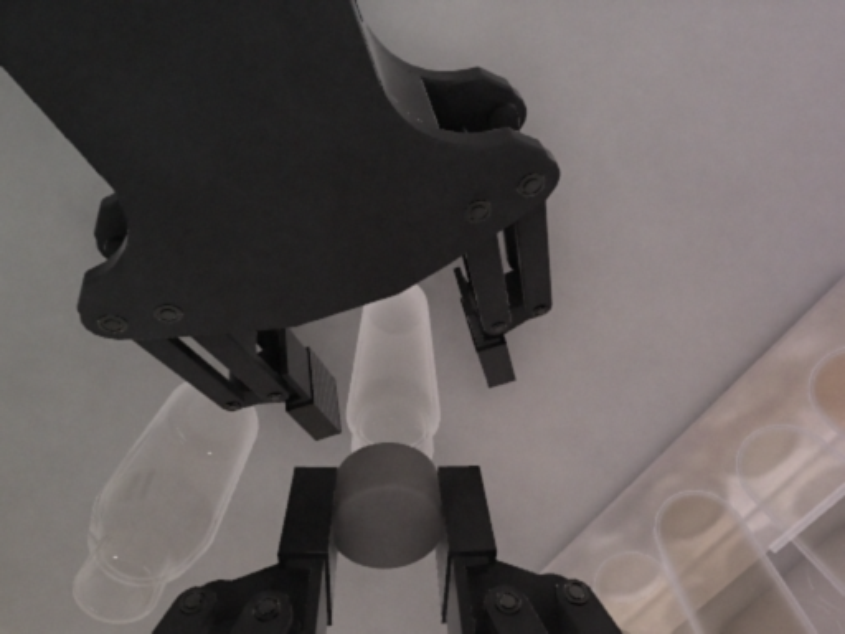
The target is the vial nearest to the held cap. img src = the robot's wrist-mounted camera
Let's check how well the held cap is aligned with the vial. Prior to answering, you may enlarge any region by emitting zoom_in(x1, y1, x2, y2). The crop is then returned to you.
zoom_in(270, 360, 470, 560)
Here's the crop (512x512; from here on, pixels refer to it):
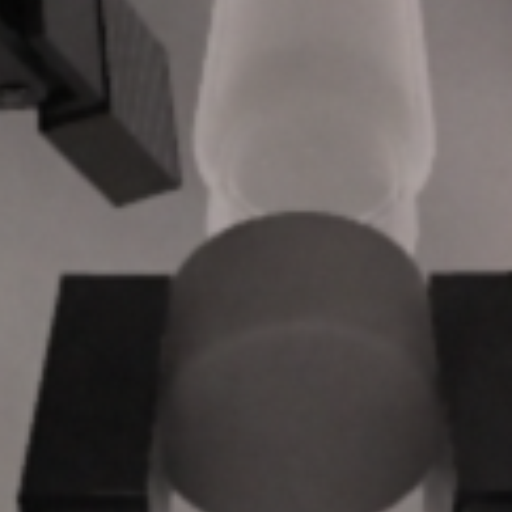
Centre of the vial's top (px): [312, 240]
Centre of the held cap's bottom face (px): [297, 312]
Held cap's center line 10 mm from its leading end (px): [297, 413]
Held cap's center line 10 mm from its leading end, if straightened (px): [294, 407]
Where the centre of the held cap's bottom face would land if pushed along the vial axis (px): [298, 289]
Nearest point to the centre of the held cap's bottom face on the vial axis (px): [312, 262]
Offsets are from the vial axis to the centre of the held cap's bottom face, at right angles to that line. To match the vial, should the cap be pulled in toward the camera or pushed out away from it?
Pulled in
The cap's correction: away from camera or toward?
Toward the camera.
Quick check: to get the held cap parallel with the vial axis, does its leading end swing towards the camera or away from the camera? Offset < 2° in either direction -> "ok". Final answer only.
Away
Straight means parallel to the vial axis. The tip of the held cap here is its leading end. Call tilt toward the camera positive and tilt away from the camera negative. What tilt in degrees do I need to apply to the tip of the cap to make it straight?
-4°
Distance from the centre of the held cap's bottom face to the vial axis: 5 mm
